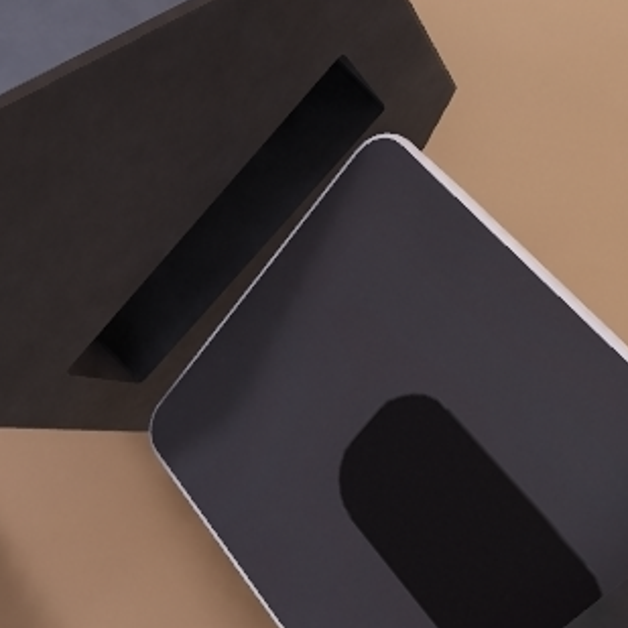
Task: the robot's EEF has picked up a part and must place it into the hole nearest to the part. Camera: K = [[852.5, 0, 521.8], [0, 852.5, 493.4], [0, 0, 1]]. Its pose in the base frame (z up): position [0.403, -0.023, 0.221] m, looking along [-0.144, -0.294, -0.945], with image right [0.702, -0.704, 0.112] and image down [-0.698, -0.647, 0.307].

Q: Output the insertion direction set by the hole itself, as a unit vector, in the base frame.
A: [0.00, 0.93, -0.36]
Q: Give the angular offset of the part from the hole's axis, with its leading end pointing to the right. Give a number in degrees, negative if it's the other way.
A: 3
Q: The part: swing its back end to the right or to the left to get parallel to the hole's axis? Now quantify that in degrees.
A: 3° right
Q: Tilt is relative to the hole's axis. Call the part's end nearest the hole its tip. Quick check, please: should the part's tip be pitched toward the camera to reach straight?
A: Yes
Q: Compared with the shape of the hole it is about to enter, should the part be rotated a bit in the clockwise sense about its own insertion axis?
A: Yes
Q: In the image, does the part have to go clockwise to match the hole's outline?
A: Yes.
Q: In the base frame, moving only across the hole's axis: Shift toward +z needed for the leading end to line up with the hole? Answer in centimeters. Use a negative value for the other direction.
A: 0.03
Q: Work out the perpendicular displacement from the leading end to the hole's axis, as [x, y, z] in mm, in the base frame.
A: [0.3, 0.1, 0.3]
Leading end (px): [288, 297]
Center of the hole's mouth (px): [231, 235]
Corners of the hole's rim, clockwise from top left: [343, 52], [386, 107], [141, 383], [63, 374]
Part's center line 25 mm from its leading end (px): [383, 406]
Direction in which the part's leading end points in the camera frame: [-0.63, -0.70, 0.33]
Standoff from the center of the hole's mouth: 1.31 cm
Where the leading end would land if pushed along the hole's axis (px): [230, 237]
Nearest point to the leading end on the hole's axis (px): [289, 295]
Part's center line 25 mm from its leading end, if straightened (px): [401, 413]
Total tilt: 16°
